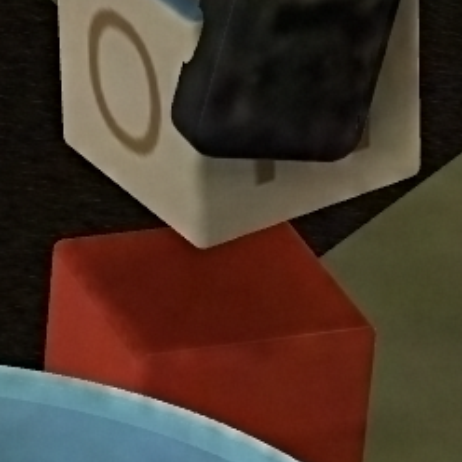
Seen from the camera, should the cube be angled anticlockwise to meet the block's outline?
No
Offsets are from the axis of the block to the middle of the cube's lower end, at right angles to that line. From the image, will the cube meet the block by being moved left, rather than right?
Yes
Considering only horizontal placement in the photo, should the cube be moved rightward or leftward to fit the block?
It should be moved leftward.
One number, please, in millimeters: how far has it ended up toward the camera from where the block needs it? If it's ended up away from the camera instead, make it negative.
-2.3 mm
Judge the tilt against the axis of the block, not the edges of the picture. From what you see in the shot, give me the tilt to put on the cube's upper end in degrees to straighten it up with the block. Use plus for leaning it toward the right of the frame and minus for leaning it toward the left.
5.9°
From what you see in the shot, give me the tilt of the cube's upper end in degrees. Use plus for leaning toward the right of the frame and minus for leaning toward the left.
-5.9°
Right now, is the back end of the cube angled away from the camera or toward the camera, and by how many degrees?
Toward the camera, 3.1 degrees
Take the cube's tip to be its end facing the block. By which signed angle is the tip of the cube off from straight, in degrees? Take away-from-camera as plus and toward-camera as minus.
+3.1°
